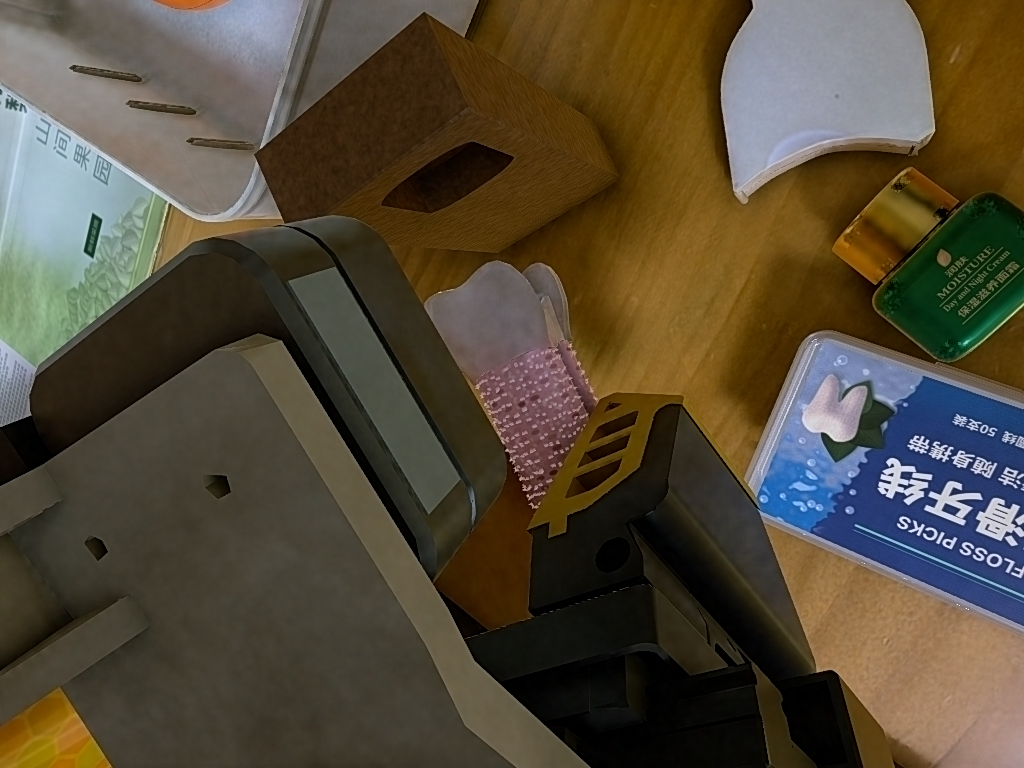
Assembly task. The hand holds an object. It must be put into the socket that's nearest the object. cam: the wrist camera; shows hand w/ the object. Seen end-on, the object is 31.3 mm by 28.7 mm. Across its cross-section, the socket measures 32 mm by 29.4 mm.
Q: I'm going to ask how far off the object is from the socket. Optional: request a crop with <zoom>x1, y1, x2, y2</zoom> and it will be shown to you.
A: <zoom>200, 30, 700, 530</zoom>
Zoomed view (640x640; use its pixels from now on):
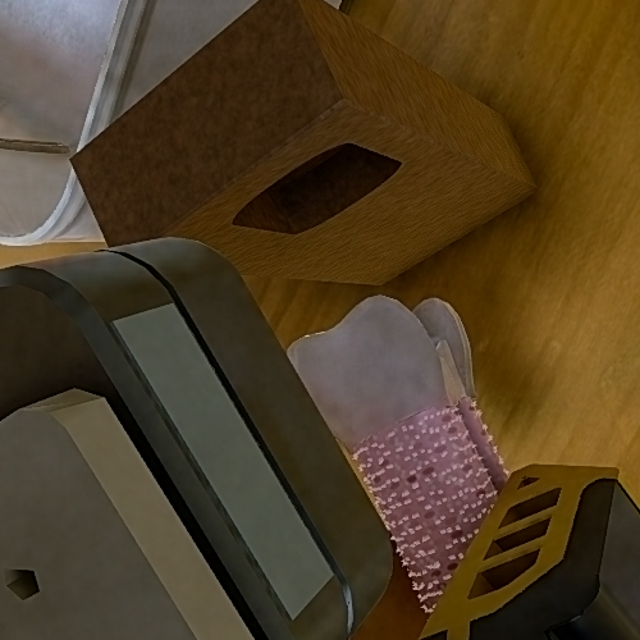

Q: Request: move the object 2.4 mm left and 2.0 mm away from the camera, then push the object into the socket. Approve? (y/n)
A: No. That move goes the wrong way. Move the object 2.4 mm right and 2.0 mm away from the camera. Then slide it straight in.

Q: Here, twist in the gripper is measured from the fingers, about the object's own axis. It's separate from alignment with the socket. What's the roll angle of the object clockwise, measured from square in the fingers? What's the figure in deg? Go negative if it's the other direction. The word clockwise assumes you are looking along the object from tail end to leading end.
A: 1

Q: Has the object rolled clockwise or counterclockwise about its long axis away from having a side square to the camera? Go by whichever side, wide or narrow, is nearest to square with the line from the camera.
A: Counterclockwise

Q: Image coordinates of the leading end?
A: [364, 318]

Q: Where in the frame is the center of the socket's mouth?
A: [319, 192]

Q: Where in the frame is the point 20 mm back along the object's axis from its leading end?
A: [406, 410]

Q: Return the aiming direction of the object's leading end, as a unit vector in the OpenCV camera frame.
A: [-0.42, -0.91, 0.05]

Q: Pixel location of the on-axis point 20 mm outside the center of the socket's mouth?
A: [360, 282]

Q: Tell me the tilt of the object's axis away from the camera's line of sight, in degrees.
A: 79

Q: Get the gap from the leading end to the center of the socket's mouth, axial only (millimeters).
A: 27.4

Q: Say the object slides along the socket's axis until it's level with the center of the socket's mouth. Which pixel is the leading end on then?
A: [306, 194]

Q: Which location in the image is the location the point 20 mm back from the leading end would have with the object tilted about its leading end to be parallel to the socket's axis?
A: [406, 410]
